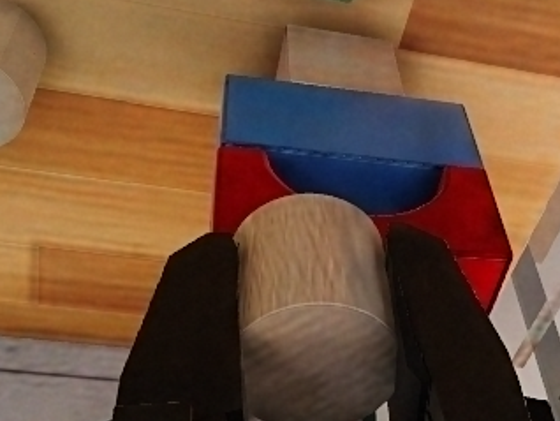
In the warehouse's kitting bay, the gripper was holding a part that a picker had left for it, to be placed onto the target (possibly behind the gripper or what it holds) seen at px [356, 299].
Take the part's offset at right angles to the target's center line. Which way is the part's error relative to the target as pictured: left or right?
Left
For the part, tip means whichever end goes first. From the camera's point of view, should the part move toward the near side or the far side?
Toward the far side.
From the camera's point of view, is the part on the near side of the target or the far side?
The near side.
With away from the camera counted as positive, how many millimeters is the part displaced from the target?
-20.1 mm
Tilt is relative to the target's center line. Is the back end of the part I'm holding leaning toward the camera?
Yes.
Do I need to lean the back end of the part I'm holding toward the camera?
No.
